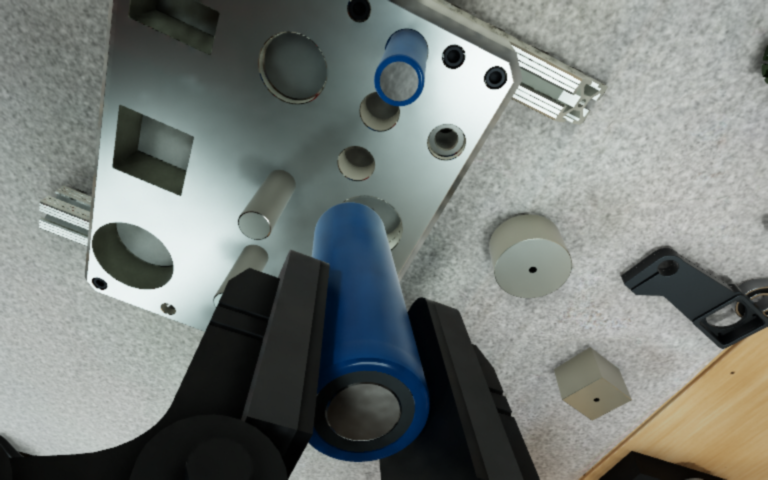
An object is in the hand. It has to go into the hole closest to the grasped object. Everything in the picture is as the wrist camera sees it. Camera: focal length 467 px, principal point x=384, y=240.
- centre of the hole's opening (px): x=379, y=112
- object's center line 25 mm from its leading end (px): x=353, y=279
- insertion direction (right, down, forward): [0.09, -0.55, 0.83]
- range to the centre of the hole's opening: 23.0 cm
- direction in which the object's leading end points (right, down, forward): [-0.10, -0.38, 0.92]
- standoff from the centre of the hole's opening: 118 mm
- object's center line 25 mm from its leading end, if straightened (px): x=332, y=297
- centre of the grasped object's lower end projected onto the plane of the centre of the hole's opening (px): x=388, y=99

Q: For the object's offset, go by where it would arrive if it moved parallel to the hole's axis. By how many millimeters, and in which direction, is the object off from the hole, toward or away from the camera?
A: 7 mm toward the camera

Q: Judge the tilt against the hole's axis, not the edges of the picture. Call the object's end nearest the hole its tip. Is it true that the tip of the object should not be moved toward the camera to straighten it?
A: No

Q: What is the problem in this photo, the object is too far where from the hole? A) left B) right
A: B

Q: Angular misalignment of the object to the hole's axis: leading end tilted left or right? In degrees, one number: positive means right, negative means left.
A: -7

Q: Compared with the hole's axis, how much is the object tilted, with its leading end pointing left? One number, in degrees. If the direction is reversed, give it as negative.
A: 7
